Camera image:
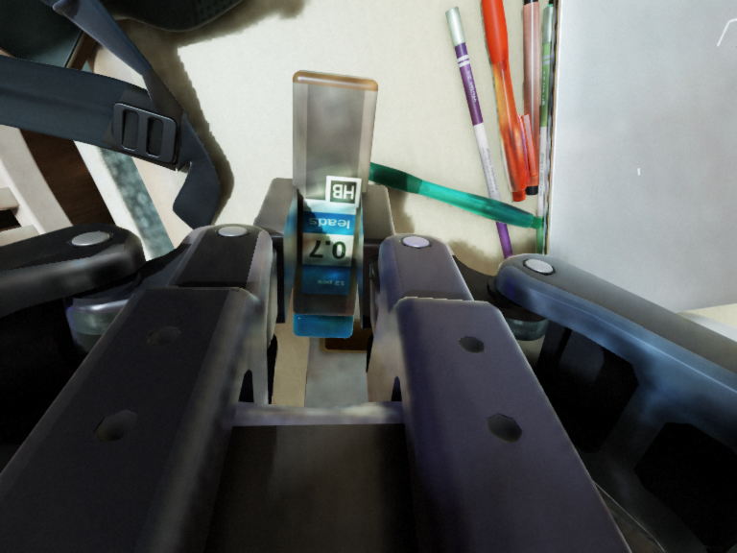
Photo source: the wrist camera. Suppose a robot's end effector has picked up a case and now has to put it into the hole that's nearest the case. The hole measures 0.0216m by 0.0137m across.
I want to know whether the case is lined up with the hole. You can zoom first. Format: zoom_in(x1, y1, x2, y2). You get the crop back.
zoom_in(80, 80, 510, 510)
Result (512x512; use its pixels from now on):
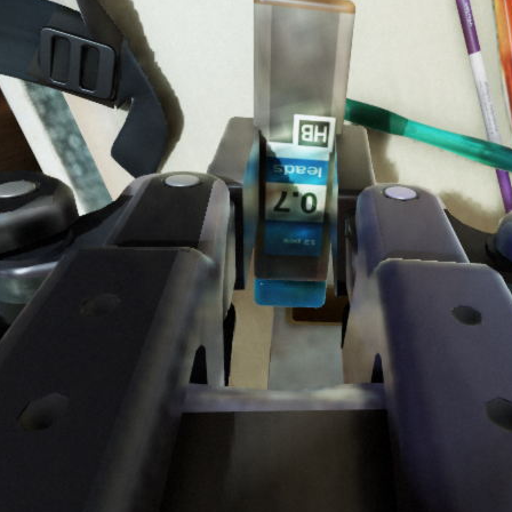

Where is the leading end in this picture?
(289, 296)

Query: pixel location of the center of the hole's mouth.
(326, 304)

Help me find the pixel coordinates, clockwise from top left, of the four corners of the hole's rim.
(293, 286), (358, 289), (362, 323), (291, 321)

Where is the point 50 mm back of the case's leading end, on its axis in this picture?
(299, 116)

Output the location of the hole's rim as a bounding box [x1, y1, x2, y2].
[291, 286, 362, 323]

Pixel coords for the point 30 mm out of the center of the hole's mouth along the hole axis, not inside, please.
(337, 235)

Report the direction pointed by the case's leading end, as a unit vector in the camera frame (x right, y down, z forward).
[-0.10, 0.85, 0.51]

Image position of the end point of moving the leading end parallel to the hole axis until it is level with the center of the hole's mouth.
(287, 328)

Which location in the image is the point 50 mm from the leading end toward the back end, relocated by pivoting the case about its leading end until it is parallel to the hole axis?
(299, 136)

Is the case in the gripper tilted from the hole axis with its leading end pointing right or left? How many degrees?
right, 1 degree

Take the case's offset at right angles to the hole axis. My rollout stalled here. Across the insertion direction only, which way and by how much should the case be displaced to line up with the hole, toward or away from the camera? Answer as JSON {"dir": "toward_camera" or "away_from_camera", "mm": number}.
{"dir": "away_from_camera", "mm": 10.6}

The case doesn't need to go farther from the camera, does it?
Yes, it does.

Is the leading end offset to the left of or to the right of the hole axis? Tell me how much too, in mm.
left, 11.1 mm

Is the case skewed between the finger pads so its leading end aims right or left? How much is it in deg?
left, 1 degree

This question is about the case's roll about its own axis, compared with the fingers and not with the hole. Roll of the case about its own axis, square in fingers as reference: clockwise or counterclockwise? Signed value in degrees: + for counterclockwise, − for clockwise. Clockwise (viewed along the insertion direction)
0

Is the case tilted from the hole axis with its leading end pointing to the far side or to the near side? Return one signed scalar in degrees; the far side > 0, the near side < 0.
-12

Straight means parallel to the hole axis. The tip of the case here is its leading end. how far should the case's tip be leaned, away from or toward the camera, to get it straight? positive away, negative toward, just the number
+12°
